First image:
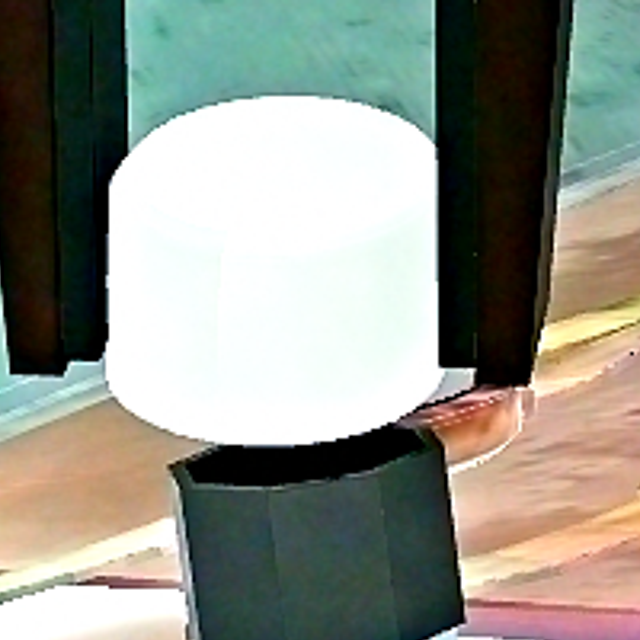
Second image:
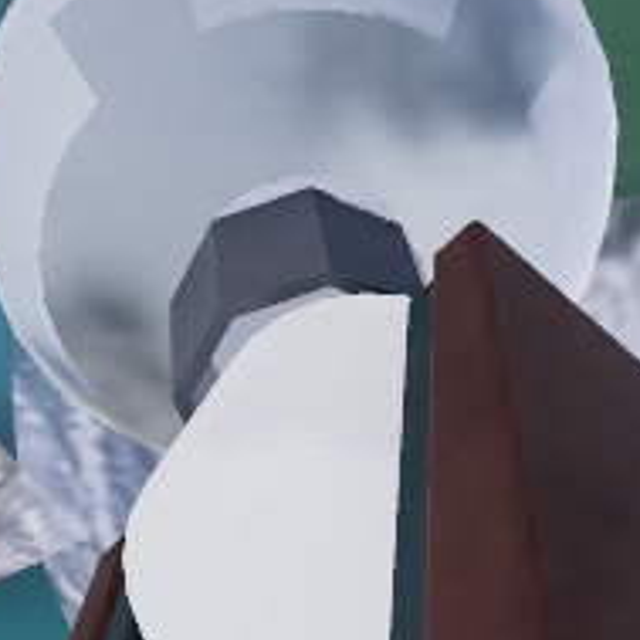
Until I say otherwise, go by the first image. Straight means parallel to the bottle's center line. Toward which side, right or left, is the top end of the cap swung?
right

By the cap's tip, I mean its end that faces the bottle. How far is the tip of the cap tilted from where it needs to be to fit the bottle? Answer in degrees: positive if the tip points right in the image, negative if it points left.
-6°

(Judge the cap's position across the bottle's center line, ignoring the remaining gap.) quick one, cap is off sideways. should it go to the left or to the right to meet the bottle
to the right

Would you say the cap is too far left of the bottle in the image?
Yes

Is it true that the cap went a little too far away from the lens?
Yes

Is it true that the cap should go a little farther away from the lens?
No

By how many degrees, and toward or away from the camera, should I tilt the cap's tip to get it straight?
17 degrees, toward the camera.

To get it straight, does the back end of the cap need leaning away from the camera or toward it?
Away from the camera
